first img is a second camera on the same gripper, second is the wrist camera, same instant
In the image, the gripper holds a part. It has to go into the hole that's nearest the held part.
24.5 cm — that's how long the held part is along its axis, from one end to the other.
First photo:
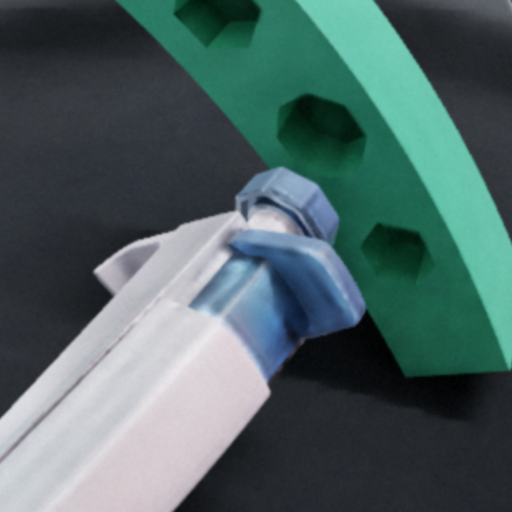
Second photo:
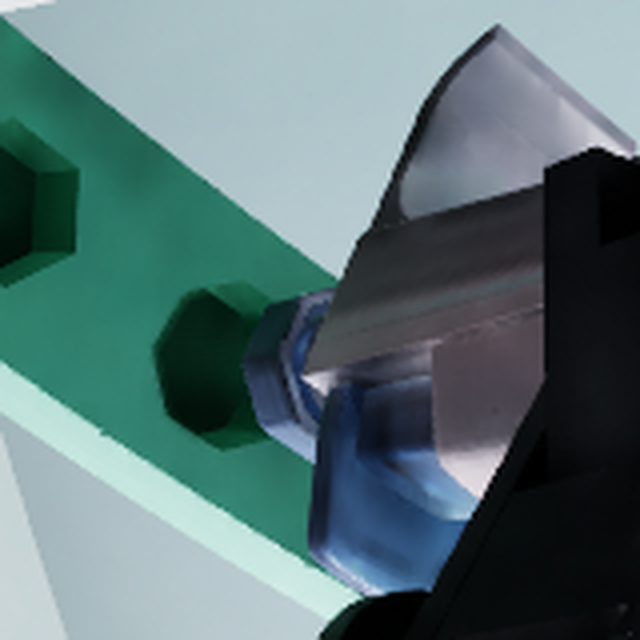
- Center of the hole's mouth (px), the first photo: [320, 137]
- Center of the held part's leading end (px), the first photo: [296, 207]
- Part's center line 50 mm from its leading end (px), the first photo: [122, 415]
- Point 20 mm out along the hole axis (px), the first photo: [293, 192]
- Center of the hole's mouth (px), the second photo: [232, 365]
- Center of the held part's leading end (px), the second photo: [311, 377]
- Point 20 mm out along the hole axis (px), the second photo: [311, 373]
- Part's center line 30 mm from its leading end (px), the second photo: [498, 342]
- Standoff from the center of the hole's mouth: 23 mm
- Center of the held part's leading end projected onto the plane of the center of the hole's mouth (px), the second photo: [217, 368]
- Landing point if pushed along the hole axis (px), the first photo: [328, 140]

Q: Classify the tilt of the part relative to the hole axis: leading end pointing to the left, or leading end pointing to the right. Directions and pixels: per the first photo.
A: Right

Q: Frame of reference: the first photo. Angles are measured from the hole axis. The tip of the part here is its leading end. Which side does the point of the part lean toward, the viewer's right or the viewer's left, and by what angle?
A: The viewer's right, 9°

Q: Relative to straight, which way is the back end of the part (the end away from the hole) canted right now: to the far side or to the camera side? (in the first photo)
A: Far side

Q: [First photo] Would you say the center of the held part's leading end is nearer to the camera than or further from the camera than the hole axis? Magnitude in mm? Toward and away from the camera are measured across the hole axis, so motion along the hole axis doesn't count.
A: 0 mm

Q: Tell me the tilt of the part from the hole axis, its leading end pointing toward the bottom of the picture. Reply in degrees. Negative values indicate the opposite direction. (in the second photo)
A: 9

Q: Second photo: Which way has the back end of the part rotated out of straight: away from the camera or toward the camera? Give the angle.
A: Away from the camera, 8°
